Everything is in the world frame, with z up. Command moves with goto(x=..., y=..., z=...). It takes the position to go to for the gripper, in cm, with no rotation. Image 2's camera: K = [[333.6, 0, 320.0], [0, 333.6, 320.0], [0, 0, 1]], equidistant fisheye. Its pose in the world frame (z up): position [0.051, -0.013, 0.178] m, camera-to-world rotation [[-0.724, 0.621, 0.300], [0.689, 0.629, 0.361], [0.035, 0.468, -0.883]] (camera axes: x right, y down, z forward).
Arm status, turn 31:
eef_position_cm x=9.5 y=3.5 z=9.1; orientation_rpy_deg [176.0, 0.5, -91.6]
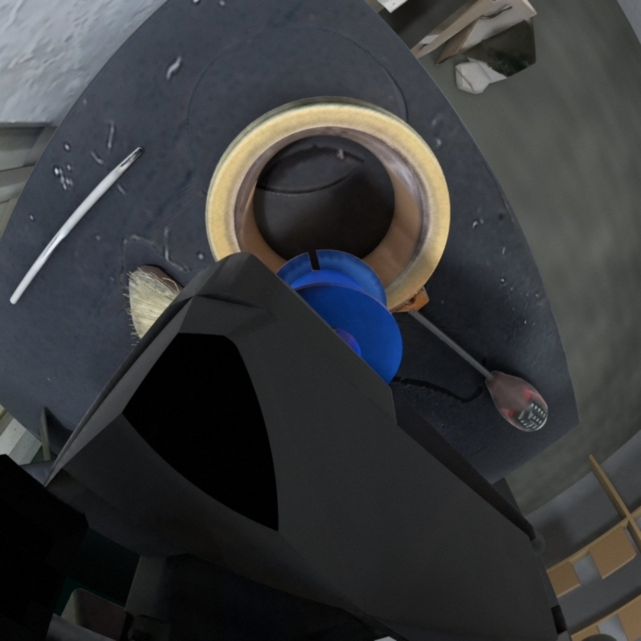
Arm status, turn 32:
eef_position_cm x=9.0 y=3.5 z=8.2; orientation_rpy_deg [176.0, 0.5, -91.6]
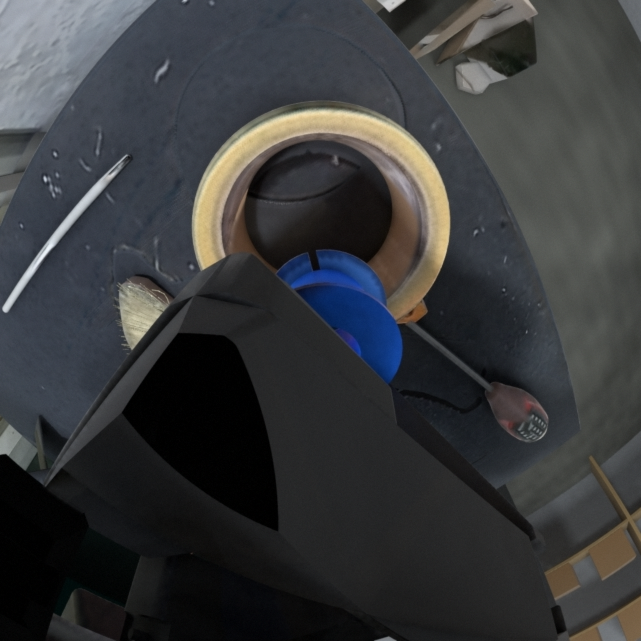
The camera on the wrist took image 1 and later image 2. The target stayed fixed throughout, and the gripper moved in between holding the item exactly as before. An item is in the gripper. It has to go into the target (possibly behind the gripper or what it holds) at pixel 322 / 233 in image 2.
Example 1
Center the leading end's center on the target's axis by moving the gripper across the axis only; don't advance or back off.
goto(x=7.0, y=1.2, z=8.2)
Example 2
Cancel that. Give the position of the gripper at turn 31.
x=9.5 y=3.5 z=9.1
